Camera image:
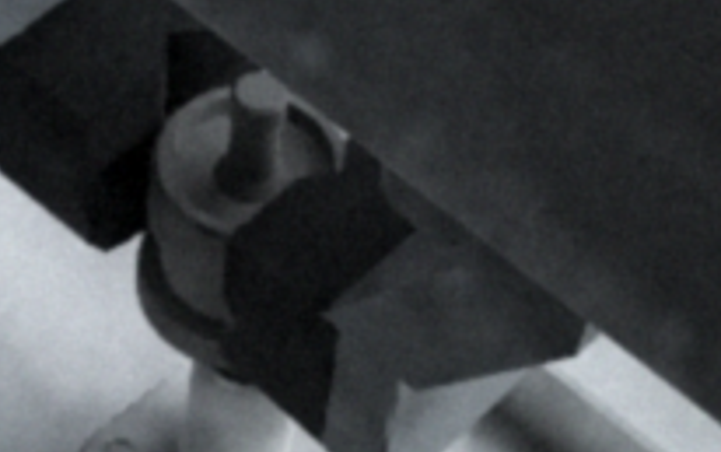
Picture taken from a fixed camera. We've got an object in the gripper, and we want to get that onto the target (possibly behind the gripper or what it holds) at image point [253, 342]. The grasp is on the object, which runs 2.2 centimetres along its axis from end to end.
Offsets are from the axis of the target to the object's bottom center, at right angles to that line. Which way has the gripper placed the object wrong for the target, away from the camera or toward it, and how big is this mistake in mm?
Away from the camera, 3.7 mm.

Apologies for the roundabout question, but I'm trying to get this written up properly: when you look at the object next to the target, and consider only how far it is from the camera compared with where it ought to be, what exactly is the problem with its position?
It's too far from the camera

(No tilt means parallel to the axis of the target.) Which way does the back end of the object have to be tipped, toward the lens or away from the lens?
Away from the lens

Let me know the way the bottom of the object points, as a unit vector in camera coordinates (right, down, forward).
[-0.02, 0.57, 0.82]

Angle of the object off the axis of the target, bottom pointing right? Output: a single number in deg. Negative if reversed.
+2

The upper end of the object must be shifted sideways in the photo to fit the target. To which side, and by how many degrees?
Right, 2°

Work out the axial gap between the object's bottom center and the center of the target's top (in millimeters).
1.3 mm

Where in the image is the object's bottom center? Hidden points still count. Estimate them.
(237, 287)

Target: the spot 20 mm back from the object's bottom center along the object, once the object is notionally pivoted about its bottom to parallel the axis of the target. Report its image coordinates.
(268, 102)

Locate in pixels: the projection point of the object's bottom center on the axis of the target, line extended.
(255, 331)

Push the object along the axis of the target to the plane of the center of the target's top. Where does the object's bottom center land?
(236, 298)

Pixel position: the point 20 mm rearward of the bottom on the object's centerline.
(257, 112)
